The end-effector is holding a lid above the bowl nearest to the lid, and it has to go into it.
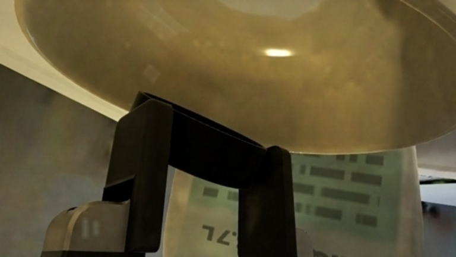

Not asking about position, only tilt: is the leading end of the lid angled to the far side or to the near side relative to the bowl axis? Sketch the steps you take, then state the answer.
If it were straight, the lid would be seen about 75° from end-on
It's seen about 93° from end-on
Its tail end leans 93 - 75 = 18° to the far side, so its leading end points to the near side
Answer: Near side

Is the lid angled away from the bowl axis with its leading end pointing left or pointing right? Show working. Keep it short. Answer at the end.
Leading end at (204, 119)
10 mm back along its center line: (192, 145)
If it were straight, that would be at (198, 146)
The difference has a component of 6.1 px left
At about 2.85 px/mm, that's 6.1 / 2.85 = 2.1 mm
Its tail end leans asin(2.1 / 10) = 12° that way, so its leading end points right
Answer: Right
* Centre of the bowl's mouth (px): (234, 100)
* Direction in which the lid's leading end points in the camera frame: [0.42, -0.91, -0.04]
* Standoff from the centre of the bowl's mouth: 8.8 mm
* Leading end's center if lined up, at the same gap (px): (229, 124)
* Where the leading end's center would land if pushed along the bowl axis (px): (209, 96)
